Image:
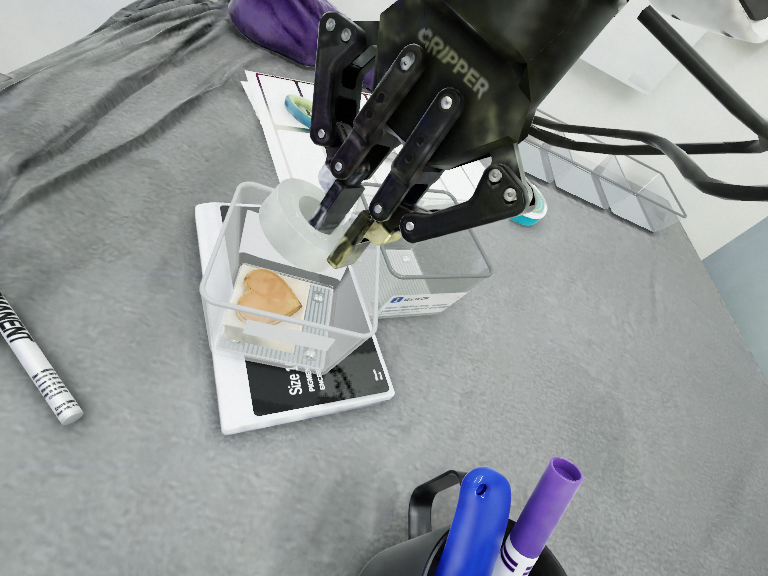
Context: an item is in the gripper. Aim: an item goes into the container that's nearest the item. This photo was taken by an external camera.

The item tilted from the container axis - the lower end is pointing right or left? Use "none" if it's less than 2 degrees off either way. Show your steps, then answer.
Lower end at (299, 234)
10 mm back along its center line: (309, 224)
If it were straight, that would be at (303, 223)
The difference has a component of 6.1 px right
At about 1.77 px/mm, that's 6.1 / 1.77 = 3.4 mm
Its top leans asin(3.4 / 10) = 20° that way, so its lower end points left
So: Left
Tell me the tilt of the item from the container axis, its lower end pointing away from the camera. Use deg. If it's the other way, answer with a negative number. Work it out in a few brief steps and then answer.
Lower end at (299, 234)
10 mm back along its center line: (309, 224)
If it were straight, that would be at (303, 223)
The difference has a component of 1.7 px away from the camera
At about 1.19 px/mm, that's 1.7 / 1.19 = 1.4 mm
Its top leans asin(1.4 / 10) = 8° that way, so its lower end points towards the camera
So: -8
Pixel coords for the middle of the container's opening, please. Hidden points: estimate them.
(304, 253)
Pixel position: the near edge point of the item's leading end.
(290, 263)
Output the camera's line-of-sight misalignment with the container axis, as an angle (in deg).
43 degrees
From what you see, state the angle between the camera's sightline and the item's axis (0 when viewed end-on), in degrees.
56 degrees
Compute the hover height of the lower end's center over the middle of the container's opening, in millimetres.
11.8 mm
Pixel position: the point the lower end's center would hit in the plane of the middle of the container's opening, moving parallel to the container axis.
(294, 247)
